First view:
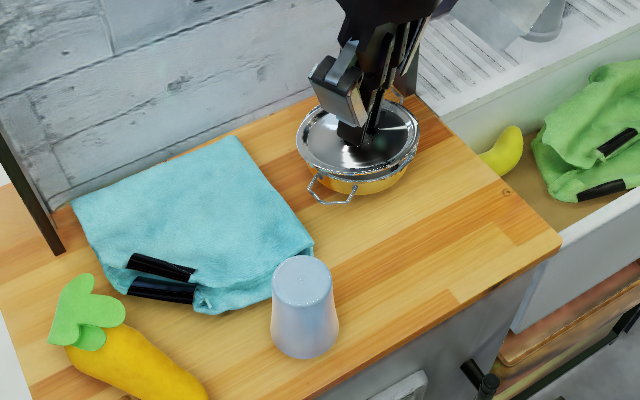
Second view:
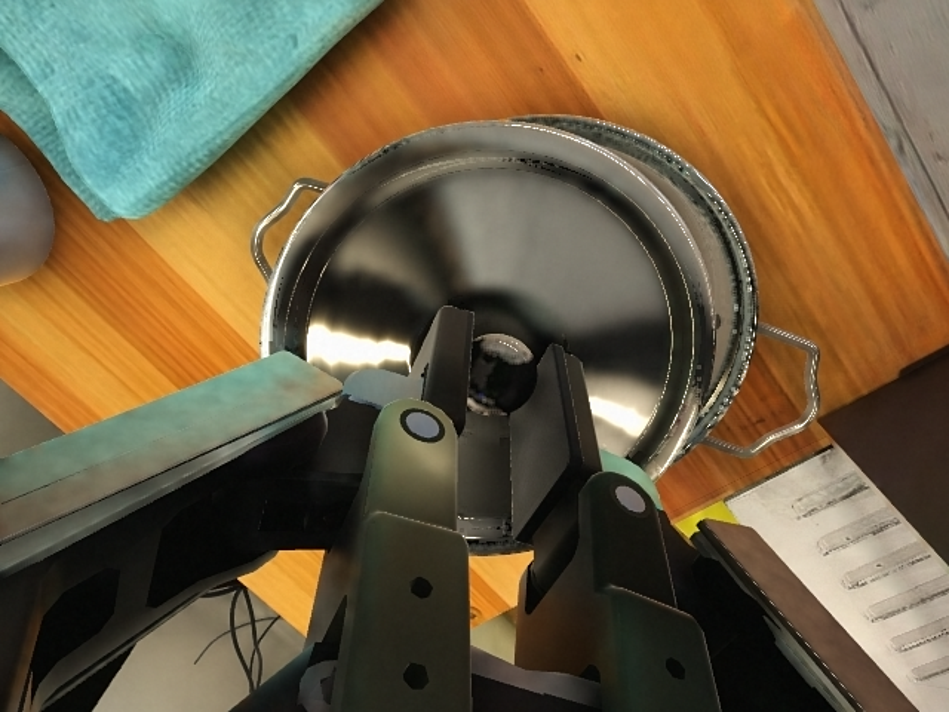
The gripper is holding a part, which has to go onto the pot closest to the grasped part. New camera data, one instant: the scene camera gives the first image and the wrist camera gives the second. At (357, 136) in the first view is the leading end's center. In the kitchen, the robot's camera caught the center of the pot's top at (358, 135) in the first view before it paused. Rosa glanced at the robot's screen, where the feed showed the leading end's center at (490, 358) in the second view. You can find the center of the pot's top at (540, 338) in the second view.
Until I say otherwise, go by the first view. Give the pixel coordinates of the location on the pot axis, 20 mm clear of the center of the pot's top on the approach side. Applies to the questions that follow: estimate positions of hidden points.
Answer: (358, 118)
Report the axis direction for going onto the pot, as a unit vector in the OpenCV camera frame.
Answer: [0.01, 0.61, 0.79]
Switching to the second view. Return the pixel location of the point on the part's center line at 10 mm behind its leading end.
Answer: (494, 373)
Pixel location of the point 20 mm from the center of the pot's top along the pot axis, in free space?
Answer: (541, 377)
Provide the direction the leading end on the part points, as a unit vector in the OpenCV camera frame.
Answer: [-0.05, -0.32, 0.95]
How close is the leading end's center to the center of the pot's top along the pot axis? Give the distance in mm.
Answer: 11 mm
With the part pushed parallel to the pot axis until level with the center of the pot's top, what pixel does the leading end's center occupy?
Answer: (493, 337)
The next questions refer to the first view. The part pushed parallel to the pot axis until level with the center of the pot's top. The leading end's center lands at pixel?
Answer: (357, 145)
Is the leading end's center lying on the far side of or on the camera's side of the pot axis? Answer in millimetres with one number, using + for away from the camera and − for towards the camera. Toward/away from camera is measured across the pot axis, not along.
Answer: -11
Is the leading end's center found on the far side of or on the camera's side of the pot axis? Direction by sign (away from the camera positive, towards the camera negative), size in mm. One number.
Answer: -11
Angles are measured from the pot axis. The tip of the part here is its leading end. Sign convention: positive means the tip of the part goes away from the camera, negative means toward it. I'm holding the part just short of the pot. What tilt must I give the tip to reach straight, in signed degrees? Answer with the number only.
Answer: 8
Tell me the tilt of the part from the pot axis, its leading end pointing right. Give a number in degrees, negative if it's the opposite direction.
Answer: +7
